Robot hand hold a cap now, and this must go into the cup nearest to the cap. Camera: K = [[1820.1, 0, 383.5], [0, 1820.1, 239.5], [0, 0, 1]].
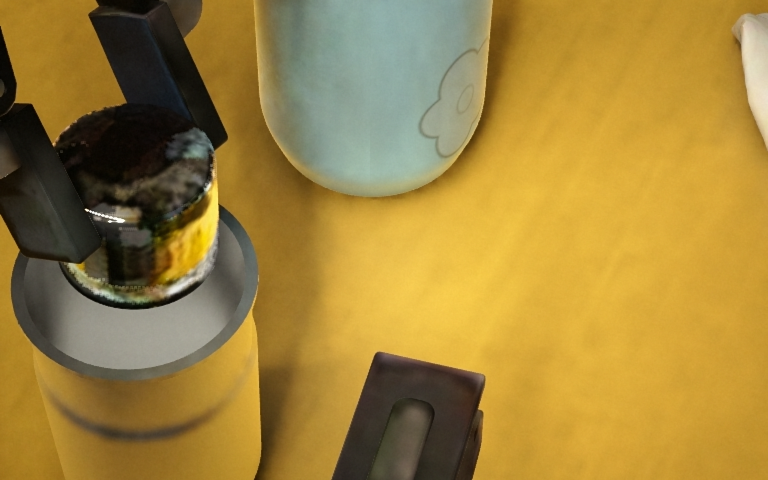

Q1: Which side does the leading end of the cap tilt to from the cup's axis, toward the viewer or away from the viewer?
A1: Toward
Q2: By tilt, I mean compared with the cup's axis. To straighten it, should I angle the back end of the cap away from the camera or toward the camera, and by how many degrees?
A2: Toward the camera, 3 degrees
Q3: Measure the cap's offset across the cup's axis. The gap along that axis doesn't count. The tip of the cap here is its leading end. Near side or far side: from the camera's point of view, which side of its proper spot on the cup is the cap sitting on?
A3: Far side
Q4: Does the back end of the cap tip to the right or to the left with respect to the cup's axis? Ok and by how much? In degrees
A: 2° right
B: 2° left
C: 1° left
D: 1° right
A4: A
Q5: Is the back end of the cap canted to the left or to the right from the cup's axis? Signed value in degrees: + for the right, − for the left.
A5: 2
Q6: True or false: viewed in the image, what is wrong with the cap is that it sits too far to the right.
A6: True
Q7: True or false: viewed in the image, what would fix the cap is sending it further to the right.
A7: False
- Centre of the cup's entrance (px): (135, 279)
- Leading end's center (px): (138, 248)
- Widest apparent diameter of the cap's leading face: 163 px
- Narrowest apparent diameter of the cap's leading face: 121 px
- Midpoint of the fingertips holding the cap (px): (131, 201)
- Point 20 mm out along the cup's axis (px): (126, 227)
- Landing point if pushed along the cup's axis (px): (141, 266)
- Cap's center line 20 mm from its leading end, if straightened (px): (130, 194)
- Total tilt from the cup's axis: 3°
